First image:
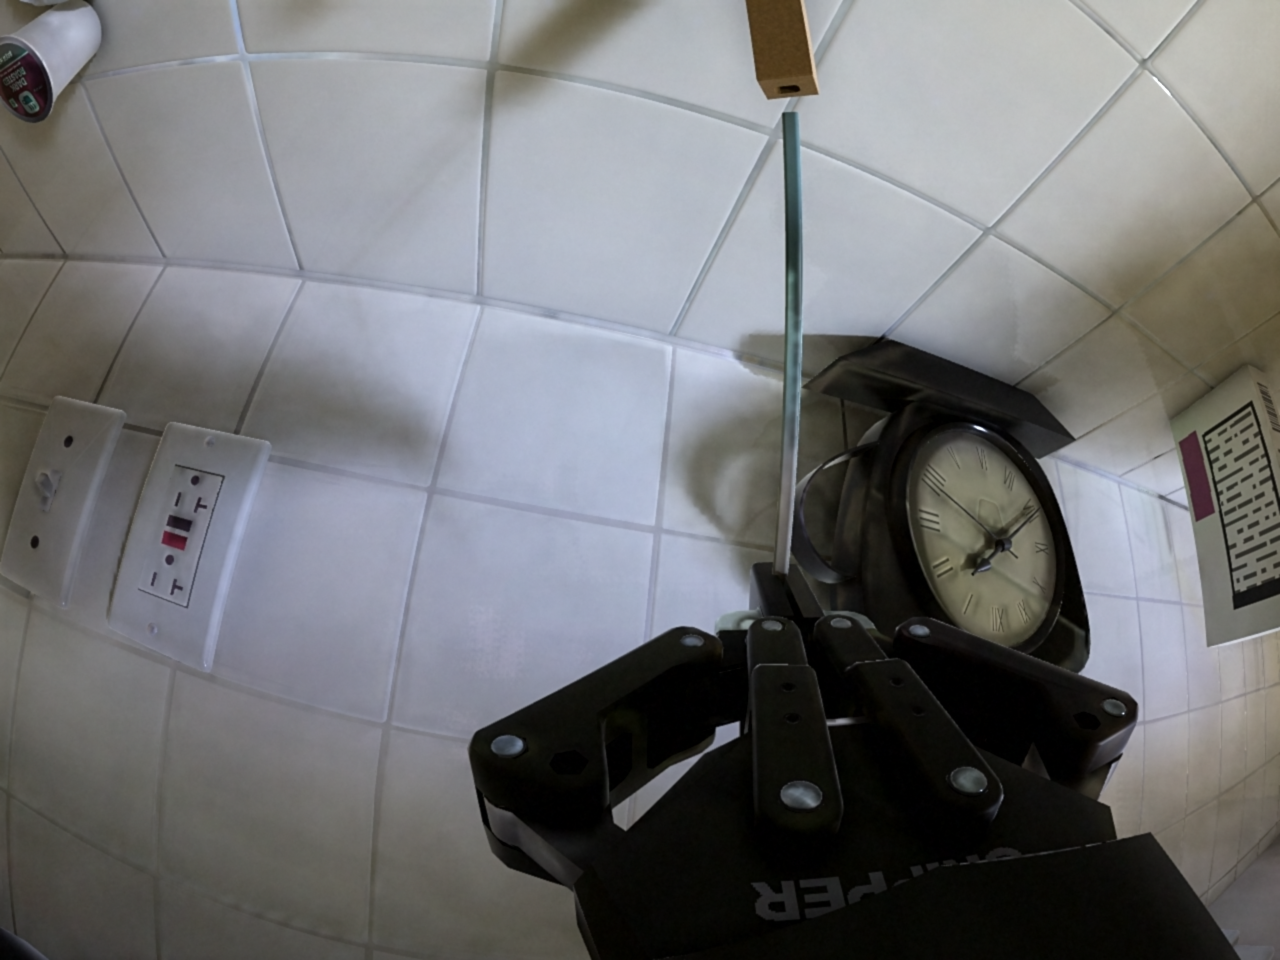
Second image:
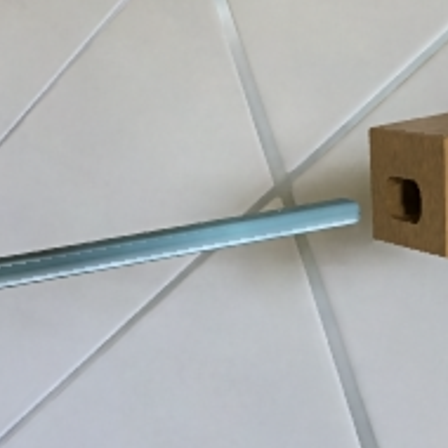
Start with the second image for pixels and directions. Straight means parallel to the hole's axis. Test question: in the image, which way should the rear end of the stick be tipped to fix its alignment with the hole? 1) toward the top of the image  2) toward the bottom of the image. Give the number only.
2
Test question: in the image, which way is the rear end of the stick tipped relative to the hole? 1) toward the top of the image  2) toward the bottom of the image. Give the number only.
1
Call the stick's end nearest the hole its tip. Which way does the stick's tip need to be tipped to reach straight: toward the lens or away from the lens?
Away from the lens, by 3°.
